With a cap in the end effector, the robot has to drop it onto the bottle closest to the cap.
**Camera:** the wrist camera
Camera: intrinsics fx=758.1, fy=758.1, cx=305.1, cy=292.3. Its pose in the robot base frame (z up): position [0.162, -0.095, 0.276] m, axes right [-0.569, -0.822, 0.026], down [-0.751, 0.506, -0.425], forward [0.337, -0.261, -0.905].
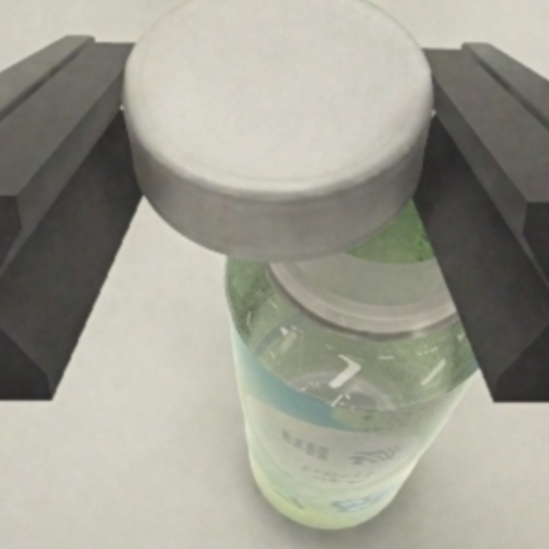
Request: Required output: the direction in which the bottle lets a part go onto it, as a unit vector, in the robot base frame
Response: [0.00, 0.00, -1.00]
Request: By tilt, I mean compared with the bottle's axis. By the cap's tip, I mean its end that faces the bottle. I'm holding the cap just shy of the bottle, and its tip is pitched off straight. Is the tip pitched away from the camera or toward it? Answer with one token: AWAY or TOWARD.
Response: TOWARD
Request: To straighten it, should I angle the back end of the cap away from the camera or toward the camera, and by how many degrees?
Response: Toward the camera, 6 degrees
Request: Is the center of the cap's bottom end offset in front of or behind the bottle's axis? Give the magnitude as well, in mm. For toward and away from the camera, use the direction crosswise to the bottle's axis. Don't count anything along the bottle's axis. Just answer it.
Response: in front, 2.6 mm
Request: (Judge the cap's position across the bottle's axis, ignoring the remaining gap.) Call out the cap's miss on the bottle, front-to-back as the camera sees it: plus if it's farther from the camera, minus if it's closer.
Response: -2.6 mm
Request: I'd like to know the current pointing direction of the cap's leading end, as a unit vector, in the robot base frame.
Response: [-0.09, 0.07, -0.99]
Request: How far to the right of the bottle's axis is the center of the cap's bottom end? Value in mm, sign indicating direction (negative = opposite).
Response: -16.5
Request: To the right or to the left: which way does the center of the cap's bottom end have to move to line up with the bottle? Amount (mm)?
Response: right, 16.5 mm
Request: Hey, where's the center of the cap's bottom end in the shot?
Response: (278, 144)
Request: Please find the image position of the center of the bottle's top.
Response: (390, 171)
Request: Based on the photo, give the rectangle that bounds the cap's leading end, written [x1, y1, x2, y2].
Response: [133, 45, 422, 264]
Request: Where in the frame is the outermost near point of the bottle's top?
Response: (382, 274)
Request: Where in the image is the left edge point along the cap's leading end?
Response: (136, 130)
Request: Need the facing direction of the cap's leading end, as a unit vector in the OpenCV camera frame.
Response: [-0.03, 0.52, 0.85]
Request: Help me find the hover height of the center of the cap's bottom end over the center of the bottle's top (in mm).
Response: 7.6 mm
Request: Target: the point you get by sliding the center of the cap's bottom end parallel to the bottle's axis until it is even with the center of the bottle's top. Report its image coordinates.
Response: (279, 174)
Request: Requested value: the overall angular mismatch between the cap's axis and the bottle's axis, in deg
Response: 6°
